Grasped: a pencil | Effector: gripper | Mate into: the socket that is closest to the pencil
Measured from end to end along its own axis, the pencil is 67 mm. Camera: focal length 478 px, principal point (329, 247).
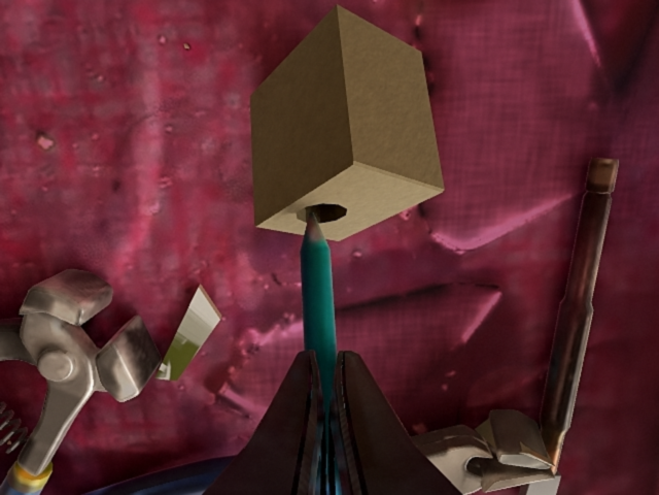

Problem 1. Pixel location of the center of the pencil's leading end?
(311, 213)
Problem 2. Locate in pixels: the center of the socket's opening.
(321, 213)
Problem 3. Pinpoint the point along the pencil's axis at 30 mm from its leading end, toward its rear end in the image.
(318, 345)
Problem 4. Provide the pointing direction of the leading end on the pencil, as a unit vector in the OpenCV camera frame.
[-0.06, -0.95, 0.31]
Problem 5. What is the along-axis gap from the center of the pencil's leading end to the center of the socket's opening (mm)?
0.8 mm
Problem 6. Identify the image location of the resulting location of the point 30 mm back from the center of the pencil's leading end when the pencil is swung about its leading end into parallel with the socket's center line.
(321, 345)
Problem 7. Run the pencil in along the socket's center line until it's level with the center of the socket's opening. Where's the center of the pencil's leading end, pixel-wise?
(311, 209)
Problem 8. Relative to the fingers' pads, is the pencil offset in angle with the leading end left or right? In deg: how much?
left, 2.3°
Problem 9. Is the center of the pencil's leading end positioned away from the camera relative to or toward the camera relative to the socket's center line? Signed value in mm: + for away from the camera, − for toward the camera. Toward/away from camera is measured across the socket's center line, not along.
-3.0
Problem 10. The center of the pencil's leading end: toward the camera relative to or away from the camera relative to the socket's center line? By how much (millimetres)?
toward, 3.0 mm
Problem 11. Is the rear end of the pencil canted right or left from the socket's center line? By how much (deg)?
left, 1.2°
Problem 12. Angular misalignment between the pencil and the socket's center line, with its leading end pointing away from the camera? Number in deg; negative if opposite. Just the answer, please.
0.3
